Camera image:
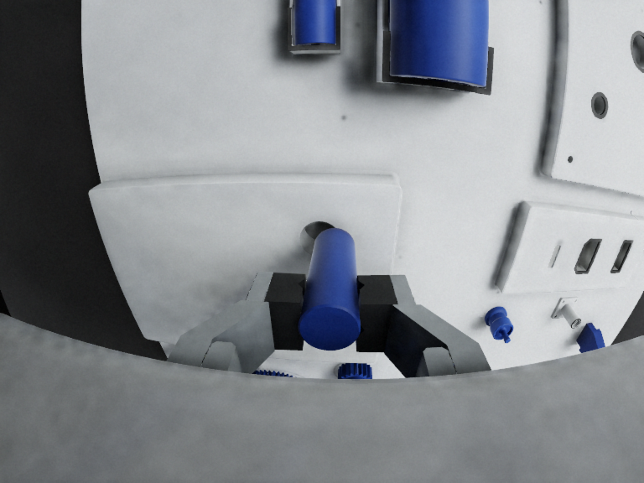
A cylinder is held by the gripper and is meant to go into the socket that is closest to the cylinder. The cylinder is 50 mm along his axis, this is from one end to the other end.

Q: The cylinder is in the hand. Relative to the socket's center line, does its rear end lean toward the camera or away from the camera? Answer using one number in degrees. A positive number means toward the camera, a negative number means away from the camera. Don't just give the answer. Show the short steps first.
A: If it were straight, the cylinder would be seen about 31° from end-on
It's seen about 26° from end-on
Its rear end leans 31 - 26 = 5° toward the camera, so its leading end points away from the camera
So: +5
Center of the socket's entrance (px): (320, 240)
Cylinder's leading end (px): (334, 246)
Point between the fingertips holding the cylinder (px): (331, 289)
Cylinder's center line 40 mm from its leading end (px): (330, 307)
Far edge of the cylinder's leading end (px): (332, 263)
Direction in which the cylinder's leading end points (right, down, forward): [0.06, -0.42, 0.90]
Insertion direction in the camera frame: [0.07, -0.49, 0.87]
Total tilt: 5°
